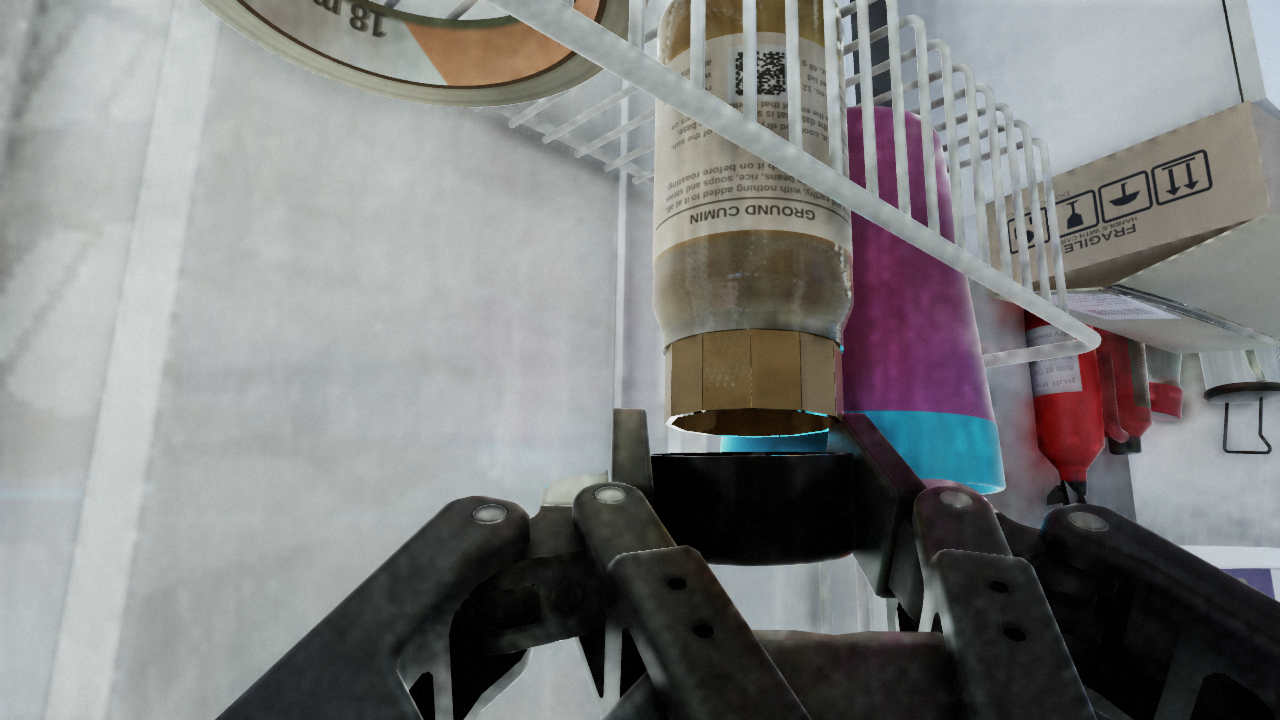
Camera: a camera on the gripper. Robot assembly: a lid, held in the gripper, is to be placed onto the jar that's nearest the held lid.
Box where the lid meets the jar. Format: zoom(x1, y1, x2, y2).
zoom(600, 270, 950, 620)
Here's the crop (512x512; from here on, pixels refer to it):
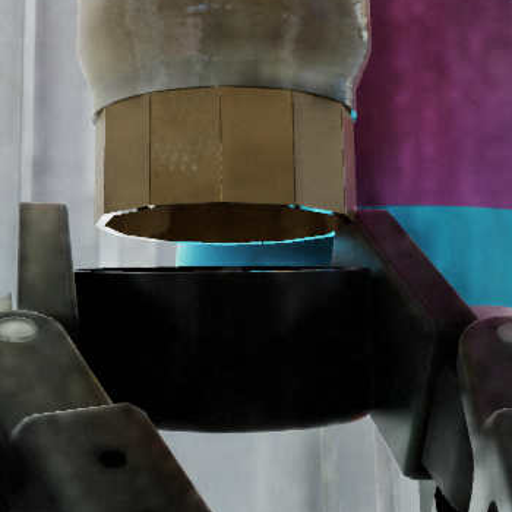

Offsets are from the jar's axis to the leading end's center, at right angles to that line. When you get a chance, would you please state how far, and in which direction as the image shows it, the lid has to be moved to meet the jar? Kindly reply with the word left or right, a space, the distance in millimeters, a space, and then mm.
right 2.0 mm

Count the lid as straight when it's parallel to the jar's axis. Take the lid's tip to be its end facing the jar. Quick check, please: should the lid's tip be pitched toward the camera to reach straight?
No

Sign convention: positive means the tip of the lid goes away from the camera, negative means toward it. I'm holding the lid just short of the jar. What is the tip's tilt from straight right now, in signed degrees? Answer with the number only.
-8

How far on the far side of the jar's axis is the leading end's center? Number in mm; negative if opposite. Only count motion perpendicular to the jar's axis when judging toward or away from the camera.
-4.6

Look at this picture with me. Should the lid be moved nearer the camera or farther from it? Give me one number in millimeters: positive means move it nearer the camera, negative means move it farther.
-4.6 mm

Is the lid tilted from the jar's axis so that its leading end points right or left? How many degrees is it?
left, 1 degree

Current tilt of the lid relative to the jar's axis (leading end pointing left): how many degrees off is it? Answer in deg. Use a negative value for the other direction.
+1

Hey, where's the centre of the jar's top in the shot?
(224, 226)

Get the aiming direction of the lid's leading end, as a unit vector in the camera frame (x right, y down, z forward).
[-0.01, -0.99, 0.10]

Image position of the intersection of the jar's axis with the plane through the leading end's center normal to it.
(225, 272)

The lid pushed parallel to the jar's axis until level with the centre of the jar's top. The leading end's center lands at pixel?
(210, 221)
